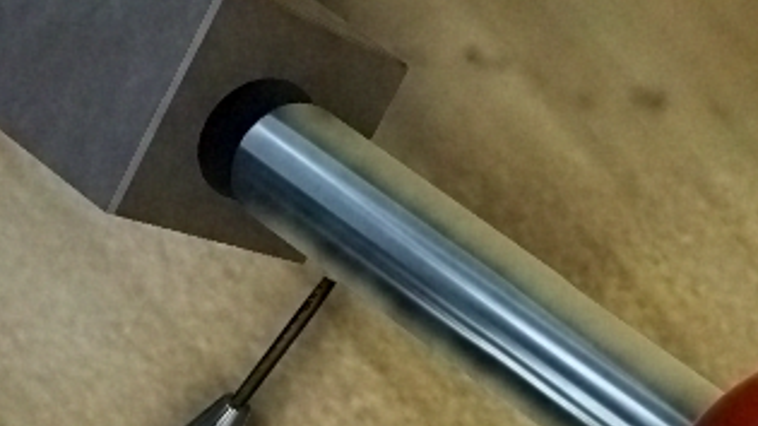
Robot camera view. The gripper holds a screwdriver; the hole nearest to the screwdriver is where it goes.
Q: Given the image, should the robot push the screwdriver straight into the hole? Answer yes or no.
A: No. Shift the screwdriver 2 mm to the far side. Then guide it straight in.

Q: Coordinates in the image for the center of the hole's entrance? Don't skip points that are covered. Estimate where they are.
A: (260, 140)

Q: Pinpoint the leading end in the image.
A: (286, 160)

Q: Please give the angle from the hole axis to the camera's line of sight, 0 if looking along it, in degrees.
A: 47°

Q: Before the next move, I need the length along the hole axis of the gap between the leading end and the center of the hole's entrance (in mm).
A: 5 mm

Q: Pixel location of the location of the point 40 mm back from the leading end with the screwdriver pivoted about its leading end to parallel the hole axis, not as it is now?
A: (638, 423)

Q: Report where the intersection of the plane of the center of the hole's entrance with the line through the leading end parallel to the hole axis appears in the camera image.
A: (243, 128)
